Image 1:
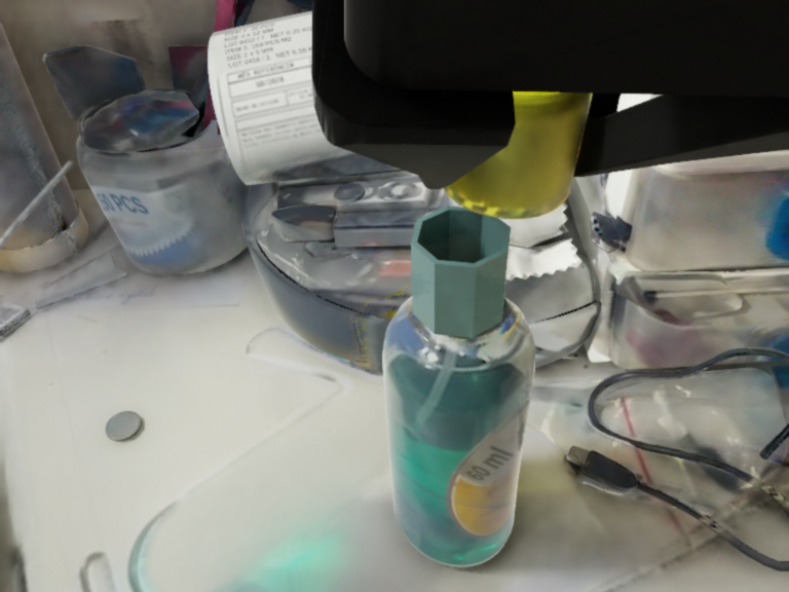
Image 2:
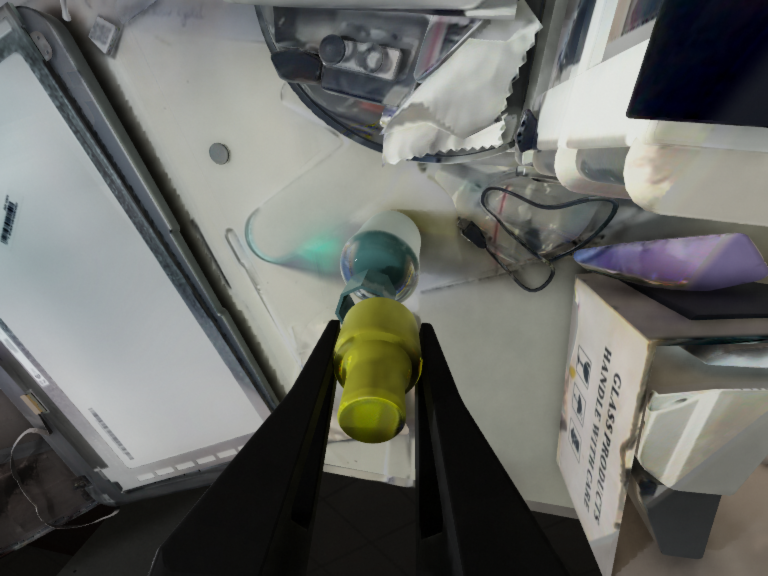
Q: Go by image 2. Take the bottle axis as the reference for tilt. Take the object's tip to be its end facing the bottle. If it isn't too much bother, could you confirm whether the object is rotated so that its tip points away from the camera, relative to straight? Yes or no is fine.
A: Yes
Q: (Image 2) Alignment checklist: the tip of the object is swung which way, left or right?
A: left
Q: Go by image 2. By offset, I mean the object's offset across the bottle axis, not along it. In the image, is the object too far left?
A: No
